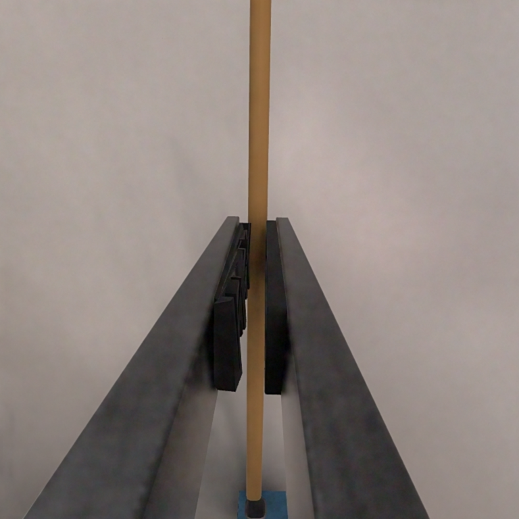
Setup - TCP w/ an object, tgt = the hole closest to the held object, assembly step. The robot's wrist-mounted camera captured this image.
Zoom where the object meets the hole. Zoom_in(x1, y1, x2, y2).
zoom_in(170, 389, 300, 519)
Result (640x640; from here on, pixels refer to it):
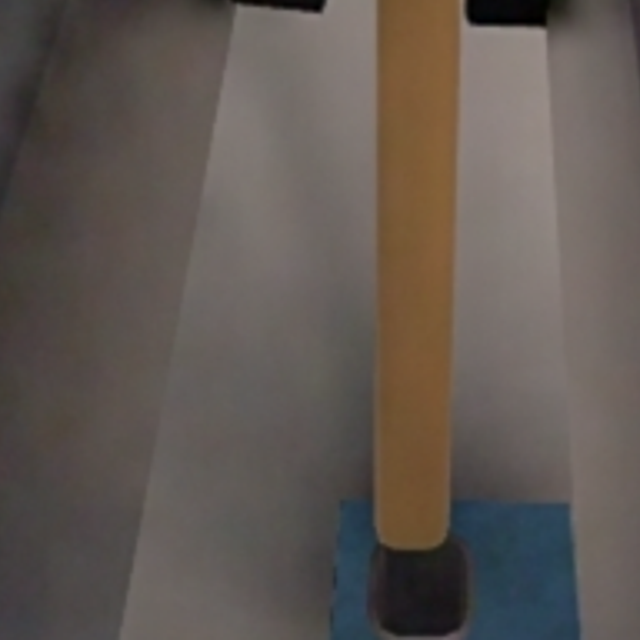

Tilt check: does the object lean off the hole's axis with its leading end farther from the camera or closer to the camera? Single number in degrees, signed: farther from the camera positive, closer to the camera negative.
9.1

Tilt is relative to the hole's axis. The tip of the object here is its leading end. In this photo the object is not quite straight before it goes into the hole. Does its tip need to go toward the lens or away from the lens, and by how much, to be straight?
Toward the lens, 9.1°
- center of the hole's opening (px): (421, 585)
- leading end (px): (412, 513)
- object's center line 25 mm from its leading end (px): (414, 320)
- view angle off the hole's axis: 38.6 deg
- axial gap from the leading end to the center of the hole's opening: 7.5 mm
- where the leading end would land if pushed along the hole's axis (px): (411, 580)
